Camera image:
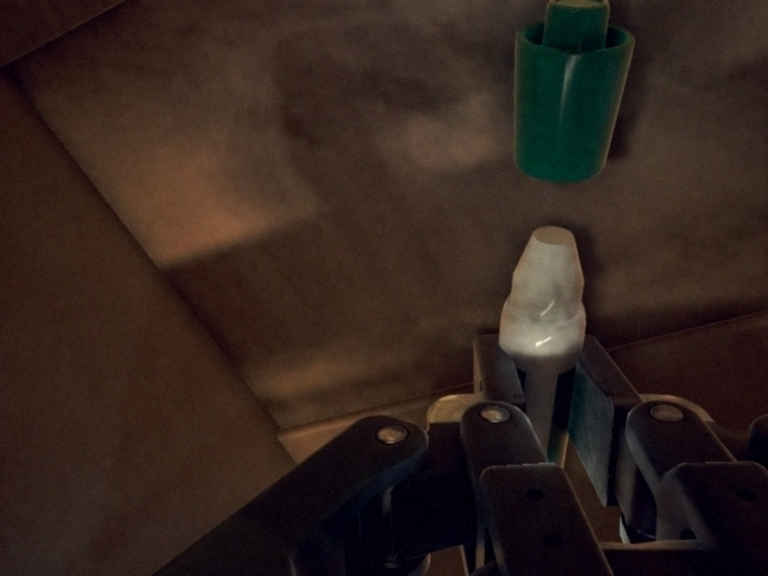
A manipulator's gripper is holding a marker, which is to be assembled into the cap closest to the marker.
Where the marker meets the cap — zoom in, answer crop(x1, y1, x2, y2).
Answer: crop(350, 100, 700, 450)
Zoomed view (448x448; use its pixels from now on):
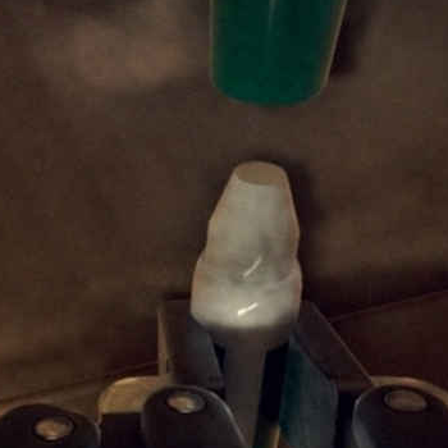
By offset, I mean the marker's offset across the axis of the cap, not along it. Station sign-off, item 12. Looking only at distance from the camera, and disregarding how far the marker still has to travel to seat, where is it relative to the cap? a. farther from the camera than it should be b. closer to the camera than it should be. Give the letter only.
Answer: a
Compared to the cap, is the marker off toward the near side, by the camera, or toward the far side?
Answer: Toward the far side, 3 mm.
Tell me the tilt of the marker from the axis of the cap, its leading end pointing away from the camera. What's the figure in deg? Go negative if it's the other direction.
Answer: 2.8
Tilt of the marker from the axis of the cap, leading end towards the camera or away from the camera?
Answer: away
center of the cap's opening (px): (266, 80)
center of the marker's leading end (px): (260, 173)
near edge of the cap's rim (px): (263, 103)
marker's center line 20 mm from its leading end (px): (247, 279)
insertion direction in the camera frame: [-0.02, -0.82, -0.57]
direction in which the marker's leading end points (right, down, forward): [-0.02, -0.85, -0.53]
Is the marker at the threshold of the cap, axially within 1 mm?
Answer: no
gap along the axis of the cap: 17 mm
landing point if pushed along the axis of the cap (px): (273, 72)
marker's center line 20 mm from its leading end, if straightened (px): (247, 275)
